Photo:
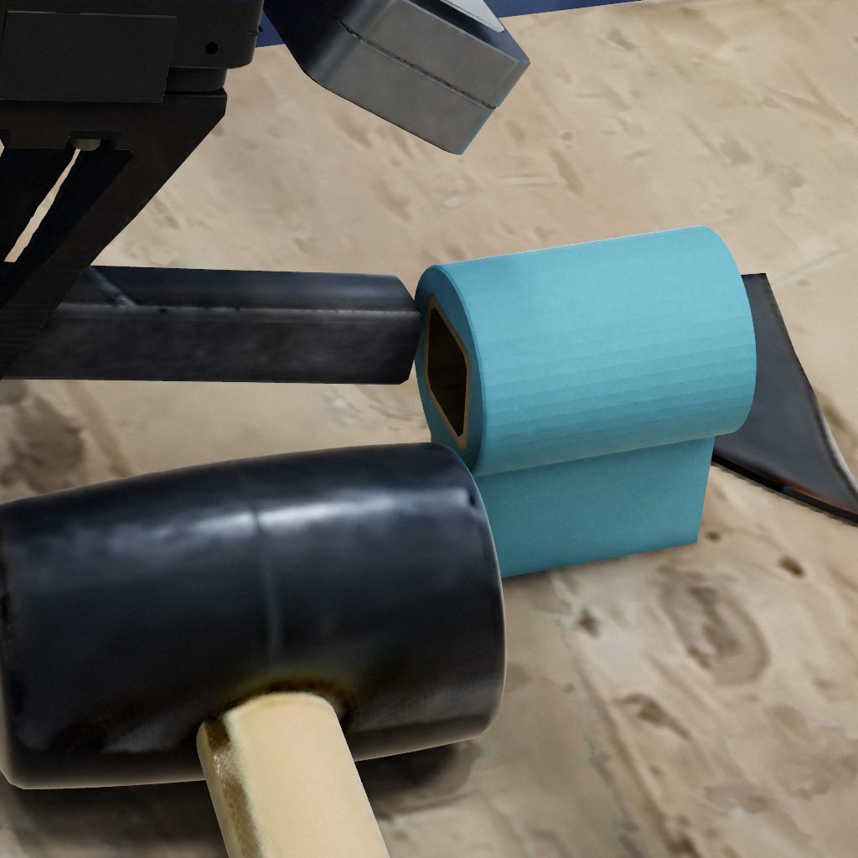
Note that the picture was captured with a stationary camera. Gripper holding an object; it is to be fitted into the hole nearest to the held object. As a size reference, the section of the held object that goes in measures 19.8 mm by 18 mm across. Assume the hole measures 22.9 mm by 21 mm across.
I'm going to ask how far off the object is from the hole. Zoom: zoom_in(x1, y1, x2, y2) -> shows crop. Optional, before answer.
zoom_in(120, 30, 650, 560)
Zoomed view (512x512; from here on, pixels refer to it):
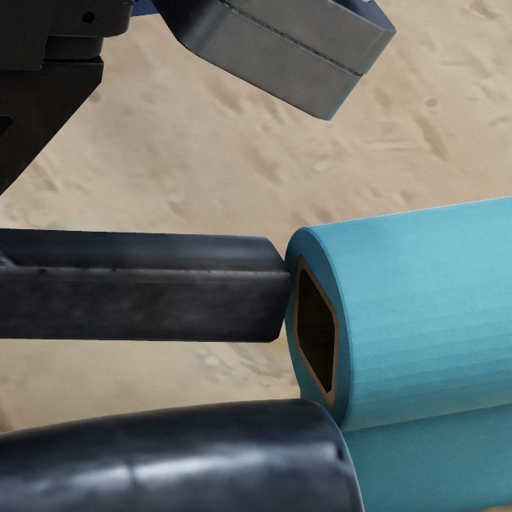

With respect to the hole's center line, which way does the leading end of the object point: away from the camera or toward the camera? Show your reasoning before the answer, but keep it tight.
If it were straight, the object would be seen about 73° from end-on
It's seen about 67° from end-on
Its tail end leans 73 - 67 = 6° toward the camera, so its leading end points away from the camera
Answer: Away

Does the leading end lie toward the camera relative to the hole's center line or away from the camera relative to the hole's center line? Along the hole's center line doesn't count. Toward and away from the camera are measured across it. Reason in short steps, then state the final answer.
Leading end at (273, 289), hole at (315, 330)
Gap along the axis ≈ 4.9 mm
Pushed straight in, it lands at (294, 286)
Its miss has a component of 13.8 px away from the camera
Scale that way ≈ 1.37 px/mm
Offset = 13.8 / 1.37 = 10.1 mm
Answer: Away

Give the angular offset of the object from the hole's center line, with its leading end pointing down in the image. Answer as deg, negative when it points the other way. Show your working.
Leading end at (273, 289)
50 mm back along its center line: (55, 285)
If it were straight, that would be at (51, 324)
The difference has a component of 36.8 px up in the image
At about 4.73 px/mm, that's 36.8 / 4.73 = 7.8 mm
Its tail end leans asin(7.8 / 50) = 9° that way, so its leading end points down in the image
Answer: 9

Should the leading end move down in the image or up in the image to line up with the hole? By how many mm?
Down, 10.2 mm

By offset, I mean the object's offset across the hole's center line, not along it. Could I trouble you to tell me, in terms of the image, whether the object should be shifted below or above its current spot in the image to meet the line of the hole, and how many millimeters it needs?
Below, 10.2 mm

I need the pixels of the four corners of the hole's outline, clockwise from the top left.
(300, 261), (336, 319), (330, 400), (295, 340)

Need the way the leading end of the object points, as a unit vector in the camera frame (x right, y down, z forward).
[0.91, 0.00, 0.40]
